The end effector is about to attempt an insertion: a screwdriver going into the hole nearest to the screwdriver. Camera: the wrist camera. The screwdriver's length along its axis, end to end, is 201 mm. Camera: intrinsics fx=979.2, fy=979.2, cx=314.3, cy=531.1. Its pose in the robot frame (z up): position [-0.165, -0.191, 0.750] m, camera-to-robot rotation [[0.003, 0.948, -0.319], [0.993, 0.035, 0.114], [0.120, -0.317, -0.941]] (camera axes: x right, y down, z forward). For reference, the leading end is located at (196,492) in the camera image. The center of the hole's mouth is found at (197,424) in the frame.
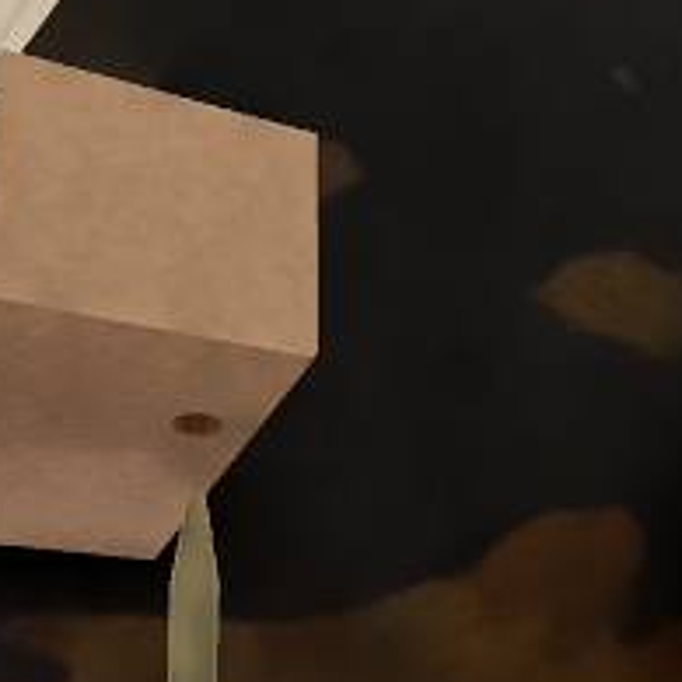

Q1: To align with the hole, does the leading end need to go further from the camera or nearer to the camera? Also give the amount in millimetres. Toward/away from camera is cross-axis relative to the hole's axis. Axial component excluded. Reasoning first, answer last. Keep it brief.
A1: Leading end at (196,492), hole at (197,424)
Gap along the axis ≈ 11.8 mm
Pushed straight in, it lands at (199,410)
Its miss has a component of 14.5 px nearer to the camera
Scale that way ≈ 3.13 px/mm
Offset = 14.5 / 3.13 = 4.6 mm
Final answer: 4.6 mm further

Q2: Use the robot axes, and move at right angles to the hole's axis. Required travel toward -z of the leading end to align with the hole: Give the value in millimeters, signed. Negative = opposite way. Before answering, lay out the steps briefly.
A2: Move to the right ≈ -0.2 mm, along [0.00, 1.00, -0.01]
Move further from the camera ≈ 4.6 mm, along [0.00, -0.01, -1.00]
z: -0.2 × -0.01 + 4.6 × -1.0 = -4.6 mm
Final answer: 4.6

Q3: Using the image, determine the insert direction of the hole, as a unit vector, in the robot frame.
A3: [-1.00, 0.00, 0.00]

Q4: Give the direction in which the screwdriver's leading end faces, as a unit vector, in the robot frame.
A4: [-1.00, -0.02, 0.03]

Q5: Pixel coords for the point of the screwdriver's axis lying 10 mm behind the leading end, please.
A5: (195,566)

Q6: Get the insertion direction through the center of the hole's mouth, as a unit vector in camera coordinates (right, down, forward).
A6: [0.00, -0.95, 0.32]

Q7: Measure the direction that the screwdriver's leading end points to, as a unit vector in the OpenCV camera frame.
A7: [-0.02, -0.96, 0.28]

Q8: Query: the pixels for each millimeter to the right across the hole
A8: 7.3

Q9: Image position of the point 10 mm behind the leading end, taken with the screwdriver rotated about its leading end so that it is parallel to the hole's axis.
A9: (194,565)
